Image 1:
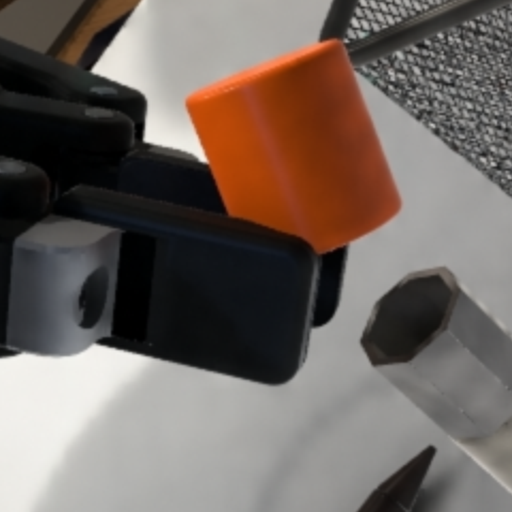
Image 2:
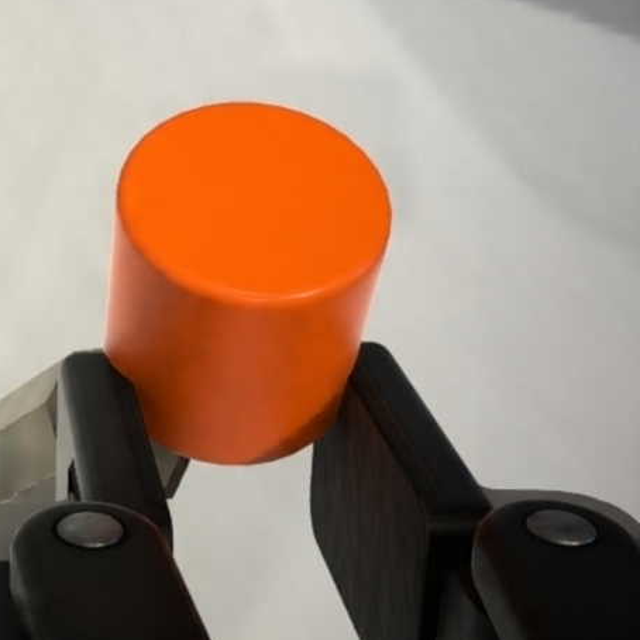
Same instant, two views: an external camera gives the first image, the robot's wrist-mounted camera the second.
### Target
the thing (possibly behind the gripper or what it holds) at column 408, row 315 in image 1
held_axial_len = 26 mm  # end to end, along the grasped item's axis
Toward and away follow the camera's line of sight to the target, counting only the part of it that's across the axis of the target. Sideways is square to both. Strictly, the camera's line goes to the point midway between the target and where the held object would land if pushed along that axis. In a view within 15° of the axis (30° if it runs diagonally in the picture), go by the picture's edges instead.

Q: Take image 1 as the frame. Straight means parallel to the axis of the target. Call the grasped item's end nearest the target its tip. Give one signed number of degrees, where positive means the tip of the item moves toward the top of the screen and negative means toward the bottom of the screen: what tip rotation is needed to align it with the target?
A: 24
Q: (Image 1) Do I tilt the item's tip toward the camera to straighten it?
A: No.
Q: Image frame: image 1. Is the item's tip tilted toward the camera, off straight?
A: Yes.
